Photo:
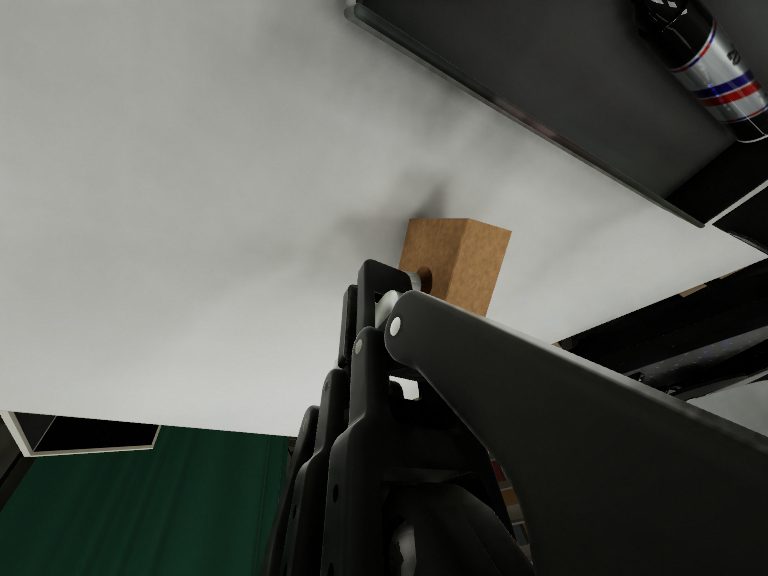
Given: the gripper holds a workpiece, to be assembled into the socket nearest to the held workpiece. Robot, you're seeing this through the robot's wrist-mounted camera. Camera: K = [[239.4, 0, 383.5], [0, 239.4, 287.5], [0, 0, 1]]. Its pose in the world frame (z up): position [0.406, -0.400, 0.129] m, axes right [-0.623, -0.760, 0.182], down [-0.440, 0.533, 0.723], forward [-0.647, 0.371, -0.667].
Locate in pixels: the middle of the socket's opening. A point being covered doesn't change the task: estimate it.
(421, 284)
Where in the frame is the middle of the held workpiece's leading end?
(411, 286)
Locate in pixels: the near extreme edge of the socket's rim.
(432, 285)
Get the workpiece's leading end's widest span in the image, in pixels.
28
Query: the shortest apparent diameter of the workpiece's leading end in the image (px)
19
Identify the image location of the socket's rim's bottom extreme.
(419, 302)
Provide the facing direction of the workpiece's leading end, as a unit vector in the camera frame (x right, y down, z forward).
[0.82, 0.09, 0.57]
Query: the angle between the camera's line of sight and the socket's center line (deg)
59
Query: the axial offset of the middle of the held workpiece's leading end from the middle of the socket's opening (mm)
7.8
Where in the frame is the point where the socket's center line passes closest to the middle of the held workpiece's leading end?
(408, 282)
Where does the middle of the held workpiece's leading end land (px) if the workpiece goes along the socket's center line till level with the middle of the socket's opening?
(424, 288)
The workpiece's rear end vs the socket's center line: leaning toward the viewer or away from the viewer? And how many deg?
13 degrees toward
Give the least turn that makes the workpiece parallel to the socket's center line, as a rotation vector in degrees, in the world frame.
[-5, 8, 8]
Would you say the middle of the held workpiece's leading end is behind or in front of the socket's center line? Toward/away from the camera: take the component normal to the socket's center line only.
in front
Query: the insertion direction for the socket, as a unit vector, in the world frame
[-0.87, -0.49, 0.00]
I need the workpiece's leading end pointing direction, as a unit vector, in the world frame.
[-0.92, -0.36, -0.17]
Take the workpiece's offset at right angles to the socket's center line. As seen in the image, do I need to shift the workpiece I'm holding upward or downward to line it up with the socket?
upward
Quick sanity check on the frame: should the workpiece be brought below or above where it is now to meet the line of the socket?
Above
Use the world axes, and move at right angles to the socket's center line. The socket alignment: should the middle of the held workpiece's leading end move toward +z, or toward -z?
-z
